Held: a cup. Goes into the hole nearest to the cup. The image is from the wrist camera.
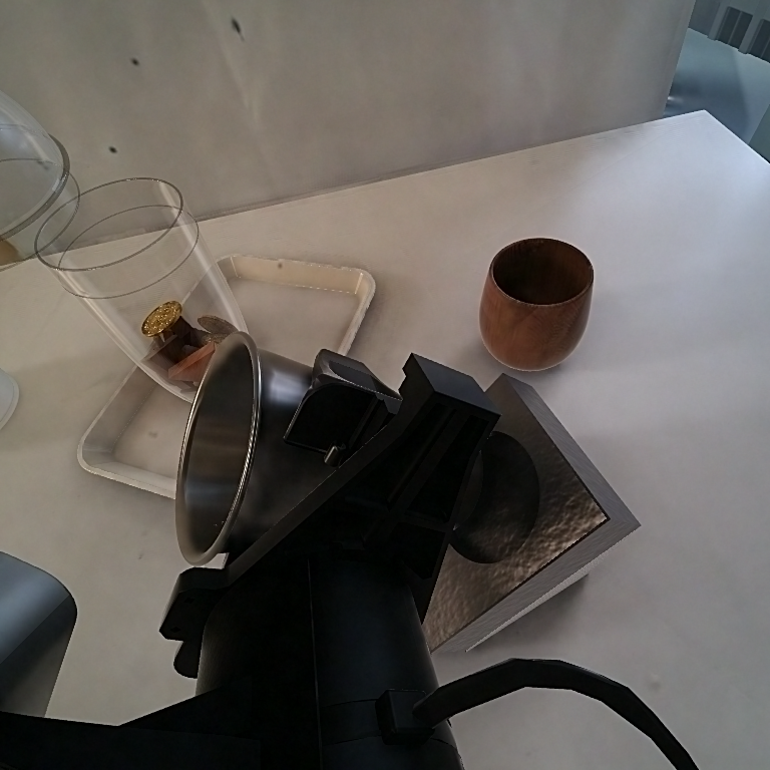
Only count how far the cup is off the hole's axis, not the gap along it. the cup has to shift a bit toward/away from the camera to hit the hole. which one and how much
toward, 28 mm

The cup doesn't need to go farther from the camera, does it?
No, it doesn't.

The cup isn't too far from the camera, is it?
Yes, it is.

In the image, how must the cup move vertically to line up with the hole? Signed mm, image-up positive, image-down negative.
-6 mm

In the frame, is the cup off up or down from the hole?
up

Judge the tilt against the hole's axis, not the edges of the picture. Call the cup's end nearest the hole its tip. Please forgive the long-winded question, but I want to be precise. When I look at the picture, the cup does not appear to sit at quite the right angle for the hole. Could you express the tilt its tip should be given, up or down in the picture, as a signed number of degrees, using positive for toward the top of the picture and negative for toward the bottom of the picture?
-3°

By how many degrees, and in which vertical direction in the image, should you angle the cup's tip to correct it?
3° down

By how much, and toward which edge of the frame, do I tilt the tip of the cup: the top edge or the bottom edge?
3° toward the bottom edge
